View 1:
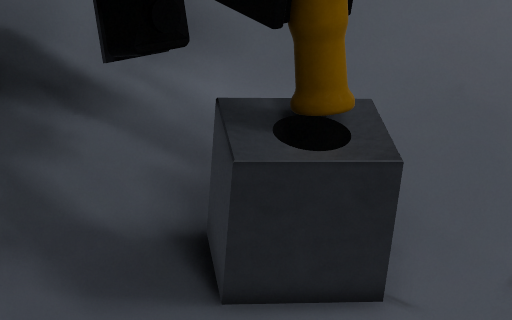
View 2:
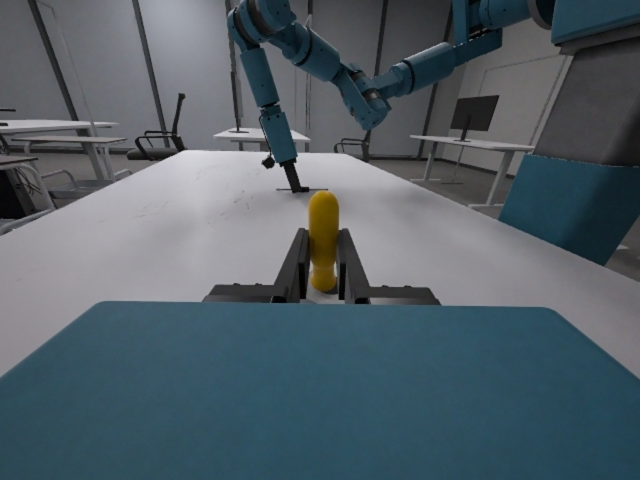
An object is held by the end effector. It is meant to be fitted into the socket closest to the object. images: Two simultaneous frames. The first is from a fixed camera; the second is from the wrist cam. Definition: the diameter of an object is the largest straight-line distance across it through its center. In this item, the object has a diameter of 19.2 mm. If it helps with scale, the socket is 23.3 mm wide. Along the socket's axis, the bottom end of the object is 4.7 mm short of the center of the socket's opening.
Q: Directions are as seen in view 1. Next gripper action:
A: Tilt the object's tail end 9.4° to the right and 13.4° toward the viewer, pivoting on its leading end. Move the object 2.5 mm to the left and 6.2 mm toward the viewer. Then push it straight in.
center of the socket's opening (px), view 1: (311,132)
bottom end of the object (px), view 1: (322,110)
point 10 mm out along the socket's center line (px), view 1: (315,101)
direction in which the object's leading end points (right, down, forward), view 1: [0.07, 0.97, 0.24]
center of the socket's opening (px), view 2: (331,284)
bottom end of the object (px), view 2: (323,281)
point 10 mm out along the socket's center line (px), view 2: (332,274)
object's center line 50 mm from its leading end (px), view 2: (323,230)
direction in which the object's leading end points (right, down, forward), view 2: [0.01, 0.73, 0.68]
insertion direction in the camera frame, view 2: [-0.05, 0.89, 0.45]
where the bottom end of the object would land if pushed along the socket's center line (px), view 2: (323,286)
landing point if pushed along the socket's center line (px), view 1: (321,124)

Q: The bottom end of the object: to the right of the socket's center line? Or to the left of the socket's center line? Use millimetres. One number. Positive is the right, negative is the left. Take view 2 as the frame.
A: -6.0

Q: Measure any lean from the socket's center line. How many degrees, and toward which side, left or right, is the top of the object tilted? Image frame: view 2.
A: 1.9 degrees, left
